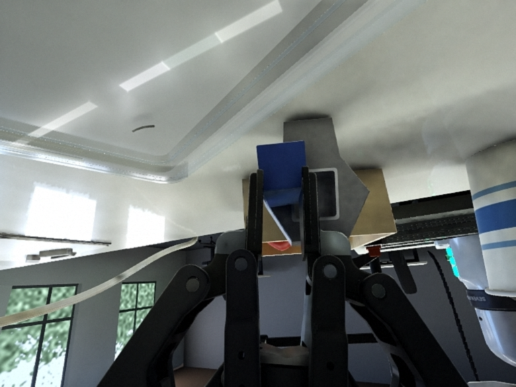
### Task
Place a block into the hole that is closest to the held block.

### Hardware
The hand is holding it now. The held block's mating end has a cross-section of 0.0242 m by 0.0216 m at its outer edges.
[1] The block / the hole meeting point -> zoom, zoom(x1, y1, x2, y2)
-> zoom(200, 100, 370, 270)
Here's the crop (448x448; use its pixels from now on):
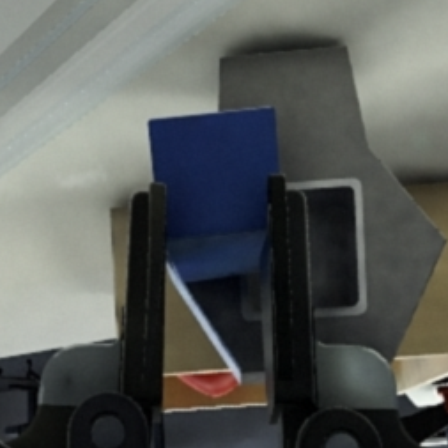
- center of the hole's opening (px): [302, 247]
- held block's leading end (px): [218, 225]
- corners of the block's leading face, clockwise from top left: [165, 182], [255, 169], [273, 272], [178, 285]
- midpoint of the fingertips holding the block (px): [218, 204]
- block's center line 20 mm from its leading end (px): [217, 189]
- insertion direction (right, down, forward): [0.12, 0.31, 0.94]
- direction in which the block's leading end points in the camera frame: [0.10, 0.32, 0.94]
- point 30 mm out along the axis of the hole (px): [318, 194]
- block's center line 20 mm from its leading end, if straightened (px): [215, 189]
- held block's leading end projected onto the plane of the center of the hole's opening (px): [218, 229]
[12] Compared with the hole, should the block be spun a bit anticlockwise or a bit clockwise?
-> clockwise
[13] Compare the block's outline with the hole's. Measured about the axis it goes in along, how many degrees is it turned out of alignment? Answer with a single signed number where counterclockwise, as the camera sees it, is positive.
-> +5 degrees
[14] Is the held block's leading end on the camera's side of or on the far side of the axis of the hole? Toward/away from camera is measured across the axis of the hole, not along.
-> far side
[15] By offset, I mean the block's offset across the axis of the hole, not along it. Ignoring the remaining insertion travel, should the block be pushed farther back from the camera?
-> No.
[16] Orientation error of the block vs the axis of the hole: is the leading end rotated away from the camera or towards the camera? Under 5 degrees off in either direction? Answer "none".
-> none
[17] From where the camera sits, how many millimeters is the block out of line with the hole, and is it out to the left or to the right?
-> 18.4 mm, to the left
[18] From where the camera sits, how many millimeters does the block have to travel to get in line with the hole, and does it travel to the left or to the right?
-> 18.4 mm, to the right
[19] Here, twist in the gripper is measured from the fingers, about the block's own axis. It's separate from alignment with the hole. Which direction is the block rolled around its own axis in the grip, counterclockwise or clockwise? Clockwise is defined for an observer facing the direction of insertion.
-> counterclockwise
